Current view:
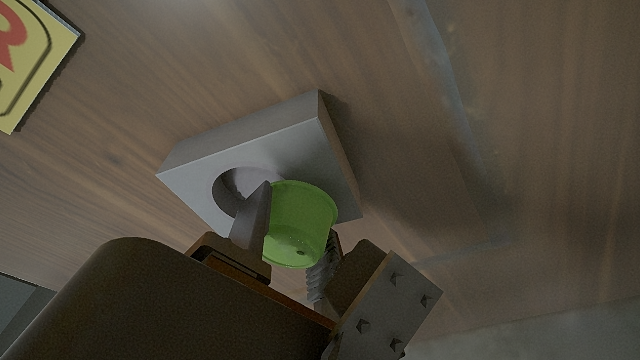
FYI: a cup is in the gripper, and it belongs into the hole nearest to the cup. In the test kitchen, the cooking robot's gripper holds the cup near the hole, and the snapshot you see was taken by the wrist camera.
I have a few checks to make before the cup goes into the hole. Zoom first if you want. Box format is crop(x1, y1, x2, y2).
crop(140, 80, 410, 350)
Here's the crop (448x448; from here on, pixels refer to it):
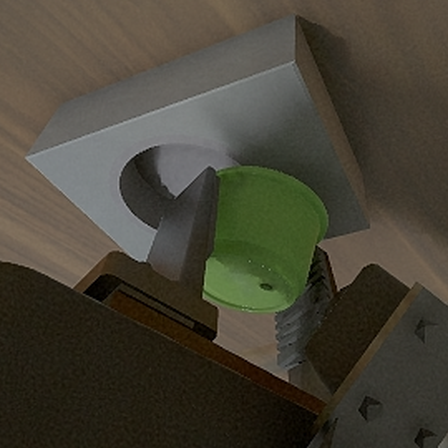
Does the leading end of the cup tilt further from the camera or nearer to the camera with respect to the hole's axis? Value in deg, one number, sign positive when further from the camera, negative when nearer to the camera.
-6
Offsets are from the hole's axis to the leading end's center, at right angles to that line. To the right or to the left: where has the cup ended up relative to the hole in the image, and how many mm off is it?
To the right, 28 mm
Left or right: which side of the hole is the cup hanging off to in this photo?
right
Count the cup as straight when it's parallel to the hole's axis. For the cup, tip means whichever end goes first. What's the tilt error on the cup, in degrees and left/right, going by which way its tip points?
9° right
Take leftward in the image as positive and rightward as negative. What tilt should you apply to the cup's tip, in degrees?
9°
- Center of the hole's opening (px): (190, 196)
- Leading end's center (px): (261, 211)
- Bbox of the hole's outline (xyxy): [119, 143, 258, 239]
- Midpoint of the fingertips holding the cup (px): (250, 233)
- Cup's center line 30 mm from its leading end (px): (241, 282)
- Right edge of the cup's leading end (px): (326, 229)
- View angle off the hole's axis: 48 degrees
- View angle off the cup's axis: 54 degrees
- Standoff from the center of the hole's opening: 8 mm
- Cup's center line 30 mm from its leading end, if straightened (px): (256, 280)
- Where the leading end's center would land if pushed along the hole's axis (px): (263, 196)
